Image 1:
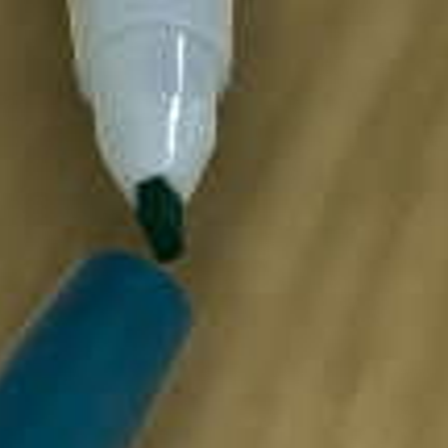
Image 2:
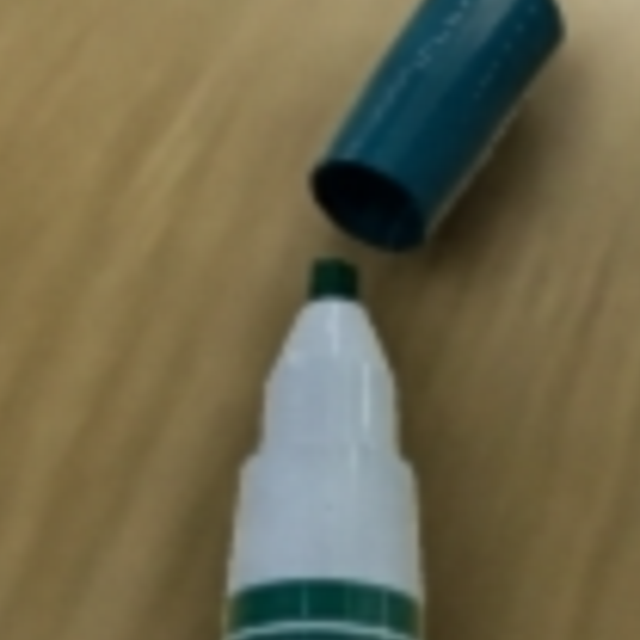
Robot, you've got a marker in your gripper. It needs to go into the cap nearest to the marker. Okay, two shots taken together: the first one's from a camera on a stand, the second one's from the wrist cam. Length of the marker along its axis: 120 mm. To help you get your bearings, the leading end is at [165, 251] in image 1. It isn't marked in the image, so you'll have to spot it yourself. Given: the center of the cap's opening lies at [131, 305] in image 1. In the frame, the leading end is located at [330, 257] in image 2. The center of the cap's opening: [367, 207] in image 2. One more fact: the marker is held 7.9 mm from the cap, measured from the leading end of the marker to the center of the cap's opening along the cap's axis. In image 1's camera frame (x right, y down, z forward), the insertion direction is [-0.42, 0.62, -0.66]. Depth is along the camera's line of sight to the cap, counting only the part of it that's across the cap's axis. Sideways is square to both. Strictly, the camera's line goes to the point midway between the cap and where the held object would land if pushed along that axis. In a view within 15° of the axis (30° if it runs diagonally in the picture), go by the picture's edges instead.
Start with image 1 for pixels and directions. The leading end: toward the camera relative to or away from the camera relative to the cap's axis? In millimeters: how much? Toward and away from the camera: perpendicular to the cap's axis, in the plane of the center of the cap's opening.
toward, 1 mm

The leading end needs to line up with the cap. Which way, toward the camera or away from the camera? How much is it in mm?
away, 1 mm
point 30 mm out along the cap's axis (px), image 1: [251, 120]
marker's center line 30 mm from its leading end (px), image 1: [156, 43]
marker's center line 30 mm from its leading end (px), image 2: [320, 534]
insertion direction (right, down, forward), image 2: [0.46, -0.85, 0.28]
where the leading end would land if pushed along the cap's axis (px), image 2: [365, 203]
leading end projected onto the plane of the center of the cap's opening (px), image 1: [133, 301]

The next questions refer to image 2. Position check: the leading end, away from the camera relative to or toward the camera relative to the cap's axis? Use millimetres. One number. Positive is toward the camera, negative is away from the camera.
1
